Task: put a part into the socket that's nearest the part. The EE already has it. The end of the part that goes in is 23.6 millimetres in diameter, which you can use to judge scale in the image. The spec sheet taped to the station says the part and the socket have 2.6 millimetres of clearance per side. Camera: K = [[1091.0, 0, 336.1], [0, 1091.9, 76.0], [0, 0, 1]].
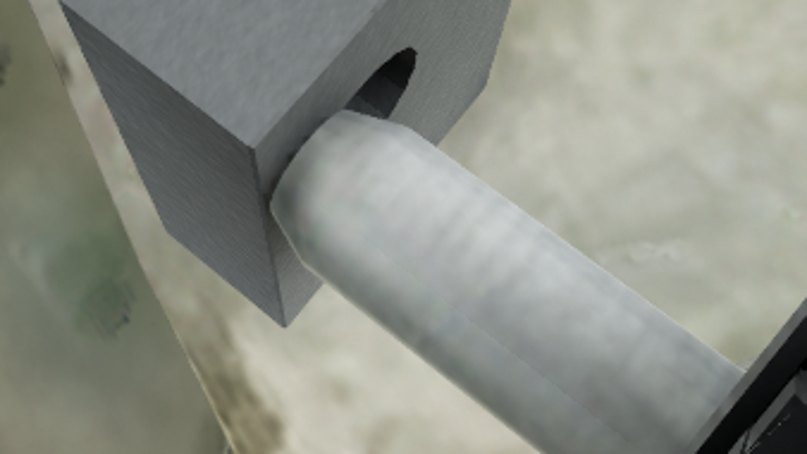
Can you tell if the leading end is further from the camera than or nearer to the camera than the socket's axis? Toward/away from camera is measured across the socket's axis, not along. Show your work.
Leading end at (311, 161), socket at (359, 124)
Gap along the axis ≈ 1.2 mm
Pushed straight in, it lands at (304, 156)
Its miss has a component of 25.5 px nearer to the camera
Scale that way ≈ 1.59 px/mm
Offset = 25.5 / 1.59 = 16.0 mm
=> nearer

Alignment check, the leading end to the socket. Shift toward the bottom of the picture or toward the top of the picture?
up

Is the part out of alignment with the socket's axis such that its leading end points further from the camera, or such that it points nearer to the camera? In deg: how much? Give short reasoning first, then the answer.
If it were straight, the part would be seen about 76° from end-on
It's seen about 76° from end-on
Its rear end leans 76 - 76 = 0°
=> 0°
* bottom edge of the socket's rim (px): (302, 201)
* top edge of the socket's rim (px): (416, 49)
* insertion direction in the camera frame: [-0.78, -0.57, 0.27]
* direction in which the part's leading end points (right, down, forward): [-0.78, -0.57, 0.27]
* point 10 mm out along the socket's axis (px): (411, 163)
